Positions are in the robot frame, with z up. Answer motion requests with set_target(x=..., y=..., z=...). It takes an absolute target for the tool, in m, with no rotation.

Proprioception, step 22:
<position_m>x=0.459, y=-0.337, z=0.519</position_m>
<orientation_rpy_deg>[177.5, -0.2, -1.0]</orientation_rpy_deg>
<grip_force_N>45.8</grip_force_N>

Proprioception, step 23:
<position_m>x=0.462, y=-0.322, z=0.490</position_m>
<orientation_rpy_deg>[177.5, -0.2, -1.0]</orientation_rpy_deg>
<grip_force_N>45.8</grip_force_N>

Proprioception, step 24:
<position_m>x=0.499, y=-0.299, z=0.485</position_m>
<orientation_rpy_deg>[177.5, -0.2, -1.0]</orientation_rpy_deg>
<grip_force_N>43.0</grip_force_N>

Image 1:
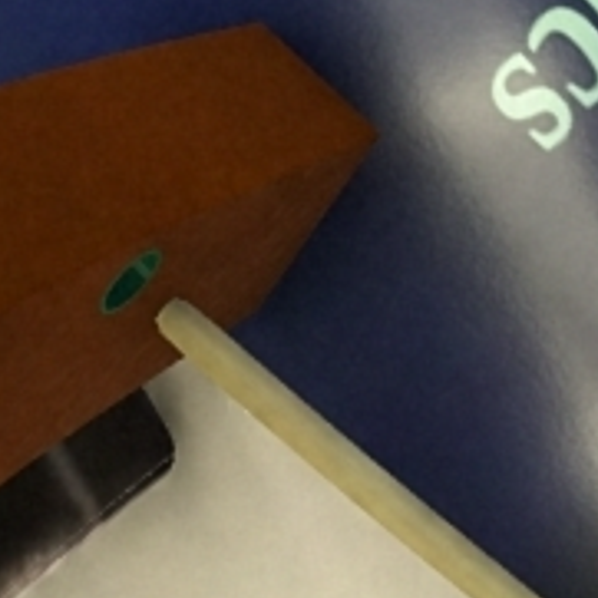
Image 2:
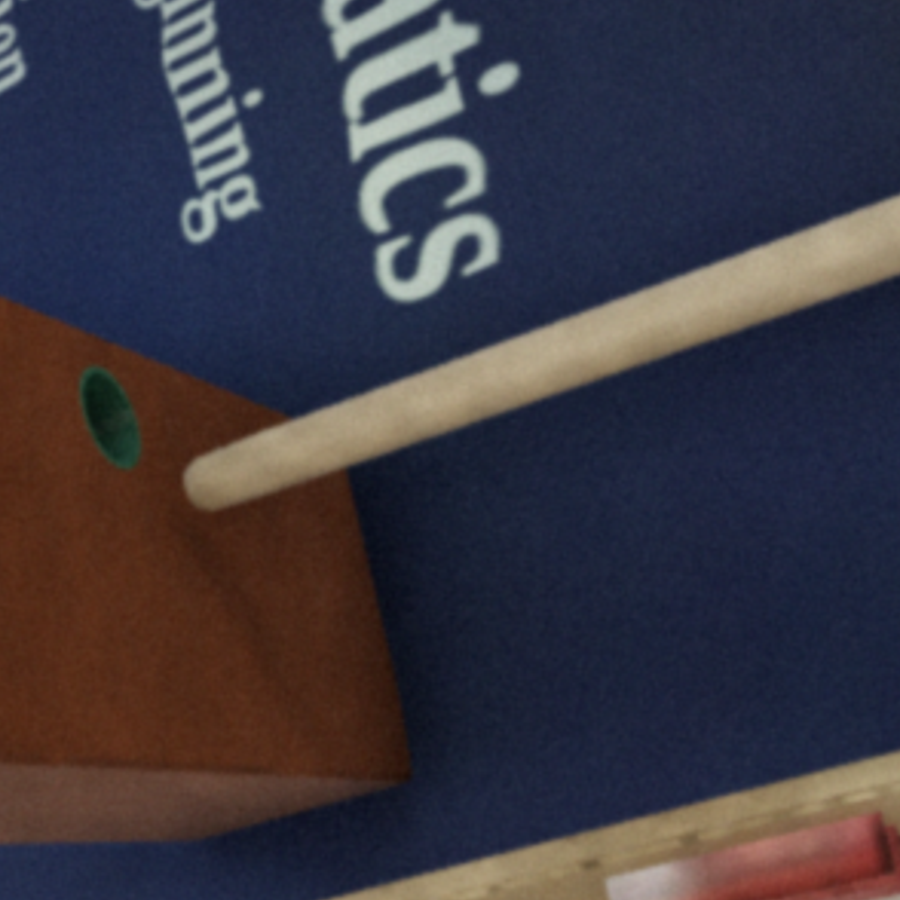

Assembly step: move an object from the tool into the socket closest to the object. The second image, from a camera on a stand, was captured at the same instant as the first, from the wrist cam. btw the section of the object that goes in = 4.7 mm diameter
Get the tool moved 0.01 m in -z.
set_target(x=0.499, y=-0.299, z=0.475)
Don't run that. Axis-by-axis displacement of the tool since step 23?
x=0.037, y=0.023, z=-0.005
